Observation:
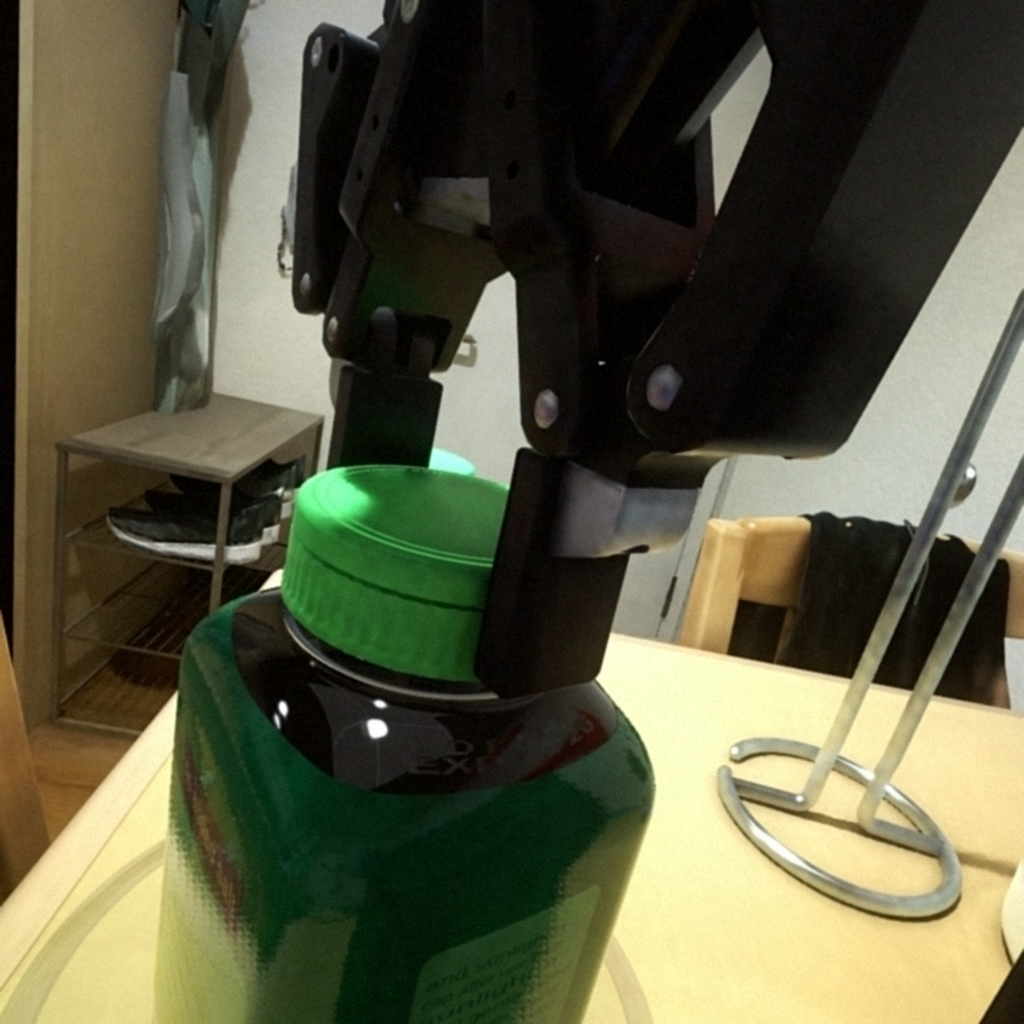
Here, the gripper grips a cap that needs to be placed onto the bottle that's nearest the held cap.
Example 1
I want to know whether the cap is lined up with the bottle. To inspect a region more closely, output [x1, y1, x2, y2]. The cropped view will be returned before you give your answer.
[120, 290, 650, 820]
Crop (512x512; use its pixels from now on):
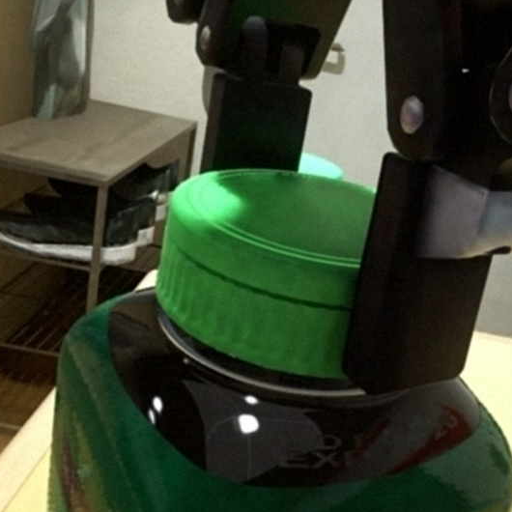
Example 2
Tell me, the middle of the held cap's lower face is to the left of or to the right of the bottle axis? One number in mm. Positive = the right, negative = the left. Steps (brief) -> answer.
Bottom at [307, 298], bottle at [301, 305]
Gap along the axis ≈ 1.6 mm
Pushed straight on, it lands at [305, 305]
Its miss has a component of 4.6 px to the right
Scale that way ≈ 4.96 px/mm
Offset = 4.6 / 4.96 = 0.9 mm
Final answer: +0.9
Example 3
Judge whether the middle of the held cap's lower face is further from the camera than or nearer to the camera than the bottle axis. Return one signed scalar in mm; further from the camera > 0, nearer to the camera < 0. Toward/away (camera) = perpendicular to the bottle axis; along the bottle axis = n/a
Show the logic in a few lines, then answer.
Bottom at [307, 298], bottle at [301, 305]
Gap along the axis ≈ 1.6 mm
Pushed straight on, it lands at [305, 305]
Its miss has a component of 1.1 px further from the camera
Scale that way ≈ 2.15 px/mm
Offset = 1.1 / 2.15 = 0.5 mm
Final answer: +0.5
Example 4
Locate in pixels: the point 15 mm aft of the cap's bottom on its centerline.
[321, 229]
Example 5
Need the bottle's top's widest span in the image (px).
280 px
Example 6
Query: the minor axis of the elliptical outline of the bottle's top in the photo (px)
125 px
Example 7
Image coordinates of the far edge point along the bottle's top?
[311, 255]
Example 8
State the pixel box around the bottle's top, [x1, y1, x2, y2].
[160, 250, 436, 384]
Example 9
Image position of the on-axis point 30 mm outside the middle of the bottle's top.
[329, 163]
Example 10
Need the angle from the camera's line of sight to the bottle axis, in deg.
64 degrees
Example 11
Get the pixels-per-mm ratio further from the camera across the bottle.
2.2
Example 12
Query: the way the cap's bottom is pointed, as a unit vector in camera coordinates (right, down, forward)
[-0.21, 0.93, 0.29]
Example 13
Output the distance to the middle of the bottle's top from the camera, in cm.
13.9 cm
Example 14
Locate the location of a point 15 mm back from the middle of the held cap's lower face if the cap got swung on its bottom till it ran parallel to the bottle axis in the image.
[321, 229]
